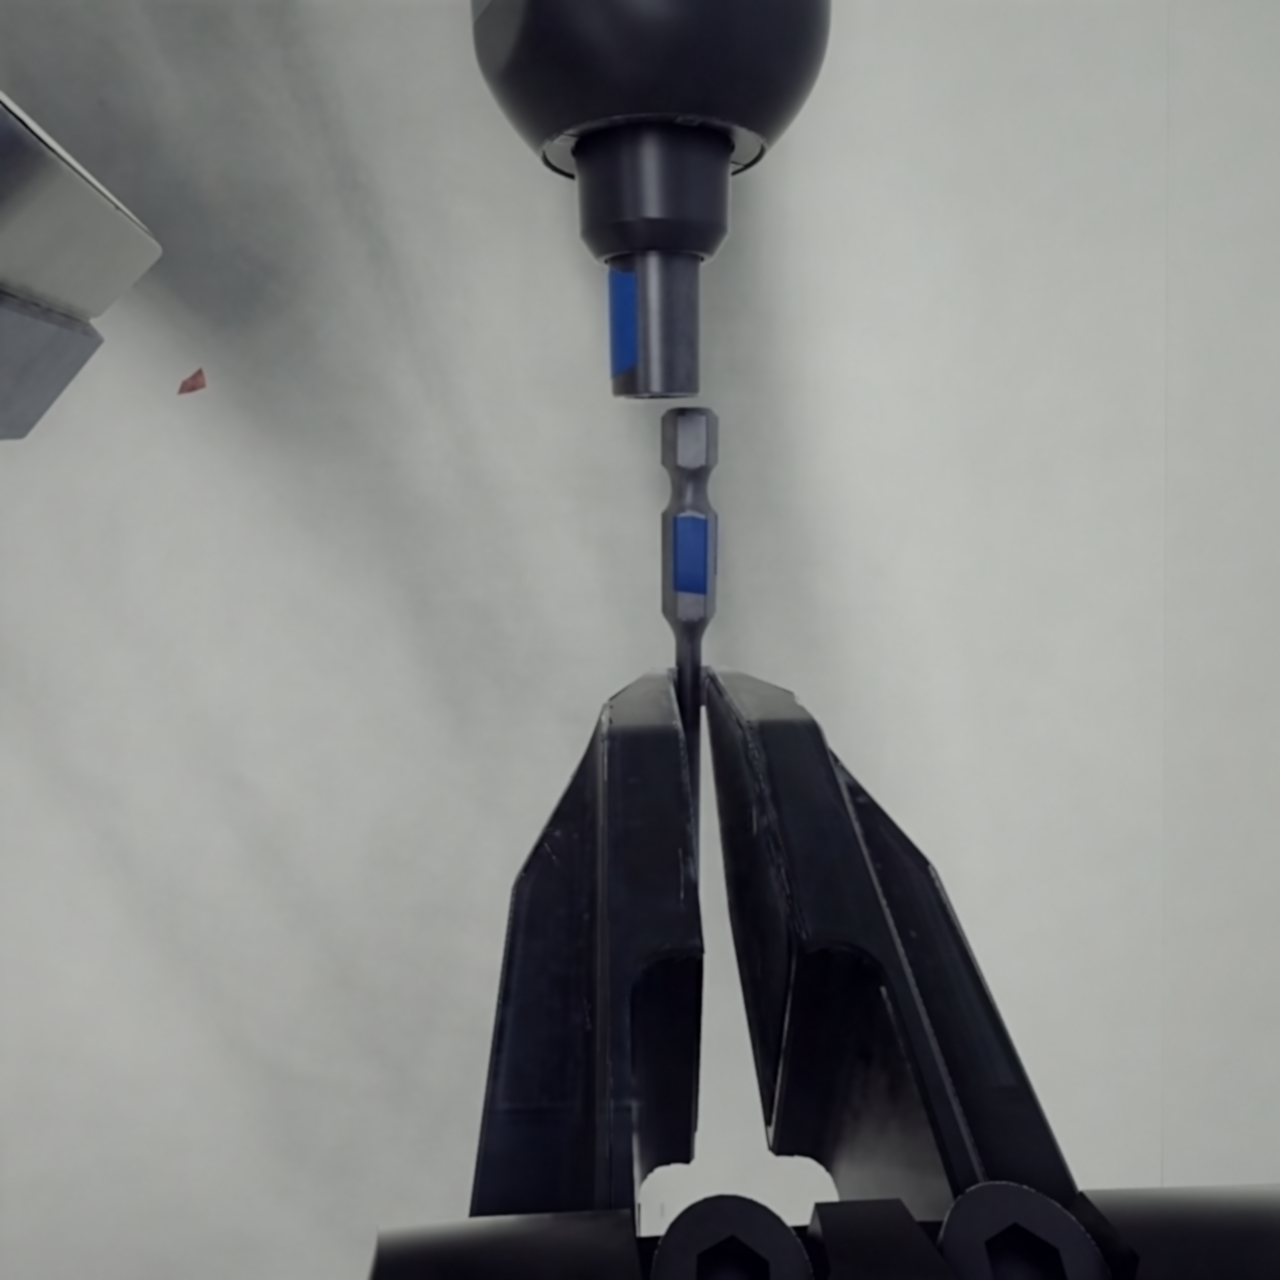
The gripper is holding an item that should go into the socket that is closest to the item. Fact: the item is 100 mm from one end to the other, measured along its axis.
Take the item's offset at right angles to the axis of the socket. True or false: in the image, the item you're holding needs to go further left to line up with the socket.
True
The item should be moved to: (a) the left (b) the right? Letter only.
a
